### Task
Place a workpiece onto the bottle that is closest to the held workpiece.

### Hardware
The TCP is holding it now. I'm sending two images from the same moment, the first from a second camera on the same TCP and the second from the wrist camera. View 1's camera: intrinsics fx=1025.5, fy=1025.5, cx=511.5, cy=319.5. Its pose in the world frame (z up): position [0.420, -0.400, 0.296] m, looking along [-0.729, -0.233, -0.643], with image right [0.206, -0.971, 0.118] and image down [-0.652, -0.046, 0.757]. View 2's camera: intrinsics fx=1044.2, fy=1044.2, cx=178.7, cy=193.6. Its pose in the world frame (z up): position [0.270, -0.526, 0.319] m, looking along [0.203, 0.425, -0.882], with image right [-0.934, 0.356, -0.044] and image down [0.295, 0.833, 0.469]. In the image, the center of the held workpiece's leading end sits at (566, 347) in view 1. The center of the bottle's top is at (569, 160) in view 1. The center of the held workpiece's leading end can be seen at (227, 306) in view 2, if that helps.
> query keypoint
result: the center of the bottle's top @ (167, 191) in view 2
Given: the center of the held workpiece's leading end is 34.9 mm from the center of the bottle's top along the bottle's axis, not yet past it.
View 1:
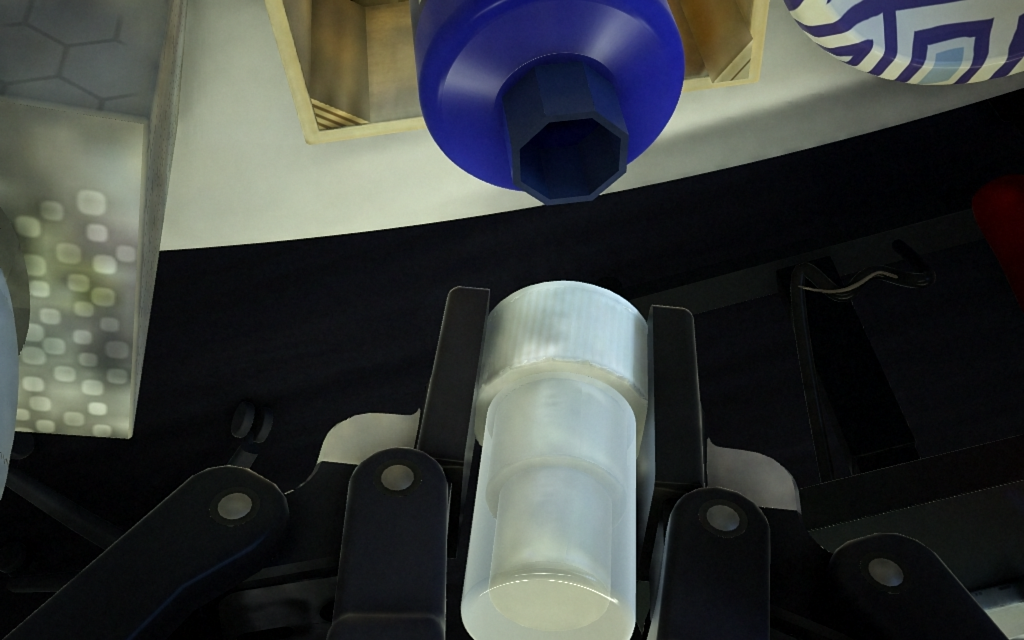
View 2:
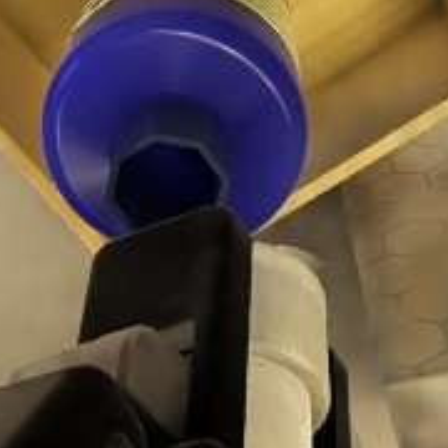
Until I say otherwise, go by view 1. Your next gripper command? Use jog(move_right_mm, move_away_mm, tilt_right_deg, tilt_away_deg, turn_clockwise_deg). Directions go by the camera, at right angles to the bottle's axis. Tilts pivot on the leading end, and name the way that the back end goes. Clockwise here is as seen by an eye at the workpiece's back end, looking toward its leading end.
jog(7.2, -7.6, 10, 11, 0)
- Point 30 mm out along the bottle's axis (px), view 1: (599, 285)
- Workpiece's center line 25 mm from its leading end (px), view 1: (558, 465)
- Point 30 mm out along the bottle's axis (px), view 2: (156, 286)
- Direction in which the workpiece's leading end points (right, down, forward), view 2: [0.06, -0.67, 0.74]
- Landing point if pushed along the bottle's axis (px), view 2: (228, 191)
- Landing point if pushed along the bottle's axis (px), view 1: (537, 200)
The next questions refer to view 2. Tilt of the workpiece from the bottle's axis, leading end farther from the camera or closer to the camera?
Closer
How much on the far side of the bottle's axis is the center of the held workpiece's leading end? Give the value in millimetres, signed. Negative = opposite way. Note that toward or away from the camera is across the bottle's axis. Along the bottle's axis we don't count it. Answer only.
-0.5
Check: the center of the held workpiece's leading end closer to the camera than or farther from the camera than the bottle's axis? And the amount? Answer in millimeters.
0.5 mm closer
